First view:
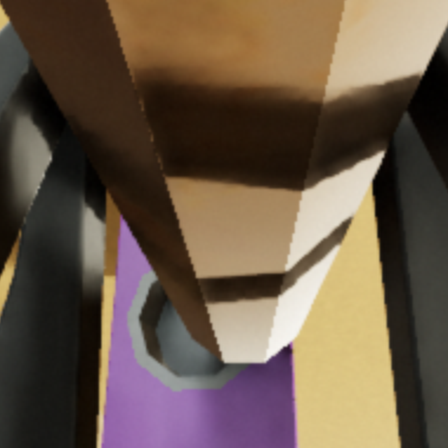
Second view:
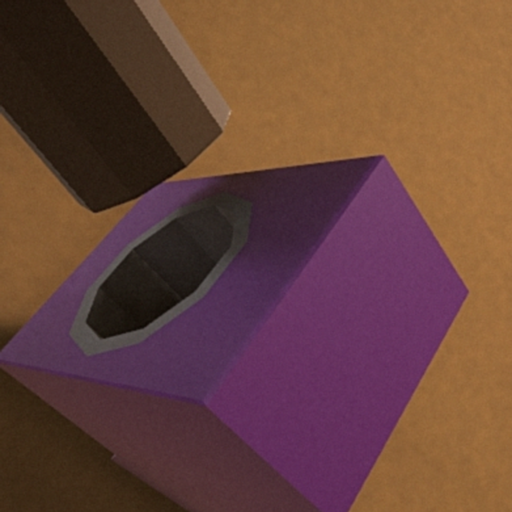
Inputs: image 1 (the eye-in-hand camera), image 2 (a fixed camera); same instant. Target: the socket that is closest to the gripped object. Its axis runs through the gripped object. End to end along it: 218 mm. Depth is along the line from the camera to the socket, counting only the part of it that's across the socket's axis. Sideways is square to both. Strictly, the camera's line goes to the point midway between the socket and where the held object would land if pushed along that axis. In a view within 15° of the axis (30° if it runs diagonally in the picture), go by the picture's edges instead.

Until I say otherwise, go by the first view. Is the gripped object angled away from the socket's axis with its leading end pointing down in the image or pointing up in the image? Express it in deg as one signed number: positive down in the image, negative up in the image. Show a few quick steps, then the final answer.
Leading end at (243, 301)
50 mm back along its center line: (241, 246)
If it were straight, that would be at (222, 250)
The difference has a component of 3.2 px up in the image
At about 4.64 px/mm, that's 3.2 / 4.64 = 0.7 mm
Its tail end leans asin(0.7 / 50) = 1° that way, so its leading end points down in the image
Answer: 1
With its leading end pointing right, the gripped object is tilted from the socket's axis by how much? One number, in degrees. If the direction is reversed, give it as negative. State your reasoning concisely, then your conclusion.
Leading end at (243, 301)
50 mm back along its center line: (241, 246)
If it were straight, that would be at (222, 250)
The difference has a component of 19.1 px right
At about 4.8 px/mm, that's 19.1 / 4.8 = 4.0 mm
Its tail end leans asin(4.0 / 50) = 5° that way, so its leading end points left
Answer: -5
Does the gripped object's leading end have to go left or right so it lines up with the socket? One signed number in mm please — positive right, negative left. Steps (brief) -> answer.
Leading end at (243, 301), socket at (197, 316)
Gap along the axis ≈ 14.9 mm
Pushed straight in, it lands at (247, 311)
Its miss has a component of 50.6 px right
Scale that way ≈ 3.13 px/mm
Offset = 50.6 / 3.13 = 16.2 mm
Answer: -16.2
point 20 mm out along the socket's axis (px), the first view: (185, 303)
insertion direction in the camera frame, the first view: [0.08, 0.41, 0.91]
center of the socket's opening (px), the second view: (160, 268)
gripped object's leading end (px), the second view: (157, 159)
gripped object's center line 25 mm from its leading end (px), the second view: (72, 47)
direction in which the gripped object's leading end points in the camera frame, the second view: [0.43, 0.71, 0.55]
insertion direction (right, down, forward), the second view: [0.46, 0.65, 0.60]
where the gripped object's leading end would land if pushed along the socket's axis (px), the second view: (204, 213)
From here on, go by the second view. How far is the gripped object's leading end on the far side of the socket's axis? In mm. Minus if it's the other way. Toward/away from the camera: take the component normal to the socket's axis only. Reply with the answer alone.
7.8
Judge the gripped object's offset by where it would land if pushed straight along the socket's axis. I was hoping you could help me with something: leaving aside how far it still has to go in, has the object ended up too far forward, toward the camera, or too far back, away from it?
back
